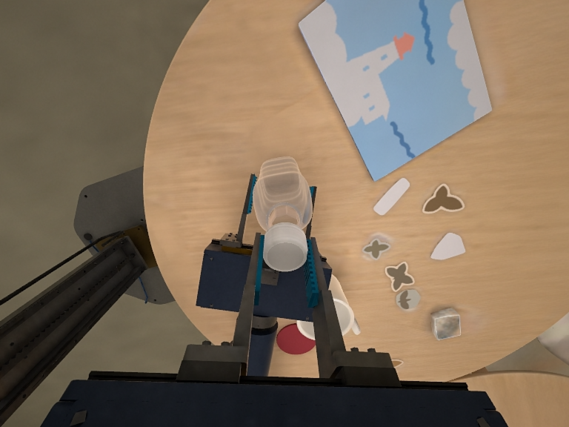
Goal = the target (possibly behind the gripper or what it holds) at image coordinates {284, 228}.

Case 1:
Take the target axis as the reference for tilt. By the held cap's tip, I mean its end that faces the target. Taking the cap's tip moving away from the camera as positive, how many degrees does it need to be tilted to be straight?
11°
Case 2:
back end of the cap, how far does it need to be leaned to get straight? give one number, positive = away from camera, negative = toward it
-11°
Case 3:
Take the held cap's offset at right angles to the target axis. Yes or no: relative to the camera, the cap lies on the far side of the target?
Yes
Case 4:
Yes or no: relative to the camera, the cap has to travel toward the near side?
Yes
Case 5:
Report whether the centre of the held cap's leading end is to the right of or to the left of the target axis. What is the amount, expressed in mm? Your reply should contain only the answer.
0.6 mm left
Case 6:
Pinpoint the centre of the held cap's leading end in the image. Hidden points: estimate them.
(284, 237)
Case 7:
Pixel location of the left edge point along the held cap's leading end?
(264, 238)
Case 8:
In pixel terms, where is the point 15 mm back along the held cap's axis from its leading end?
(285, 250)
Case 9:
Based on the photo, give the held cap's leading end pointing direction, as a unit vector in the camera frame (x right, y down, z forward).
[-0.02, -0.53, 0.85]
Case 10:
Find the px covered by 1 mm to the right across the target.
1.2
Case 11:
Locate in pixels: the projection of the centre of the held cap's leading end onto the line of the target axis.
(285, 233)
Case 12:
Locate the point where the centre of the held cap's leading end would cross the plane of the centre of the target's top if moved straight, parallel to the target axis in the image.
(284, 232)
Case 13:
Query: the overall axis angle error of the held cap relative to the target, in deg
11
